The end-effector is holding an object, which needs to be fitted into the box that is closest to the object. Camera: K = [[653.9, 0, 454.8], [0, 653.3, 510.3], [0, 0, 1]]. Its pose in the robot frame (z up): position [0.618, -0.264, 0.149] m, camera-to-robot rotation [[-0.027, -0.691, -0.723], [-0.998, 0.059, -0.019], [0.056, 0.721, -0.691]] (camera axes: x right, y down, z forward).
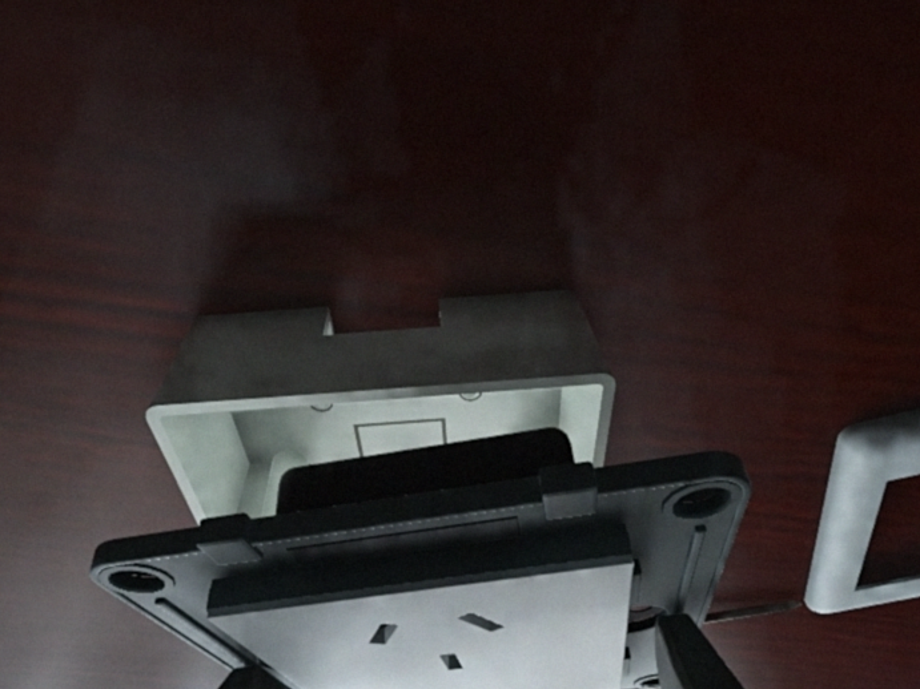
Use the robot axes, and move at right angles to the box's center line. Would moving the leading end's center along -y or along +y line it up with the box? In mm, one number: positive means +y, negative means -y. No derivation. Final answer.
10.6

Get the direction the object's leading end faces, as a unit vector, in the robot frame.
[0.21, -0.01, -0.98]

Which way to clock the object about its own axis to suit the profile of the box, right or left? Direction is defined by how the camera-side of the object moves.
right

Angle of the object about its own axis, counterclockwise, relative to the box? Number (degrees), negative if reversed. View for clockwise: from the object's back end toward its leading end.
8.5

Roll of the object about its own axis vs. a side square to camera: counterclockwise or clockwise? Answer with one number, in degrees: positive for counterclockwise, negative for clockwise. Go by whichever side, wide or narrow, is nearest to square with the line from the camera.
9.3

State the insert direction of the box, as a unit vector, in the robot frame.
[0.00, 0.00, -1.00]

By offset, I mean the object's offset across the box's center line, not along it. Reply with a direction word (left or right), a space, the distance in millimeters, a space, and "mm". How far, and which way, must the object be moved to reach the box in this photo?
left 9.5 mm

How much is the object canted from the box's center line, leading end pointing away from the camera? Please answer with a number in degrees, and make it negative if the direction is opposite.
-11.8

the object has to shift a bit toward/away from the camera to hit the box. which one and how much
away, 26.0 mm

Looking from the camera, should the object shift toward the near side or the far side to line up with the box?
Far side

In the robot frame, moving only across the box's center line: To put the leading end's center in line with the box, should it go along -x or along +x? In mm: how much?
-x, 25.6 mm

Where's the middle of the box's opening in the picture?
x=404, y=545

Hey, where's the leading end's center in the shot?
x=449, y=524

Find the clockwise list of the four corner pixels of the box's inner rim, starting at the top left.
x=156, y=415, x=604, y=382, x=569, y=631, x=270, y=654

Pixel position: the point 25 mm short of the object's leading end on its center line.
x=456, y=653

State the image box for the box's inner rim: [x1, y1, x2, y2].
[156, 382, 604, 654]

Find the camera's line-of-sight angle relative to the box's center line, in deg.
49.1°

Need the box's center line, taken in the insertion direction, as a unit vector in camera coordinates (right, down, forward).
[-0.06, -0.72, 0.69]

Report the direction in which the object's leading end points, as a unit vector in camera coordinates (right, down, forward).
[-0.05, -0.85, 0.53]

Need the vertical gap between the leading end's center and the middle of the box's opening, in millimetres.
17.8 mm

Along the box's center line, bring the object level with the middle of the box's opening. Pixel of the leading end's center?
x=445, y=460
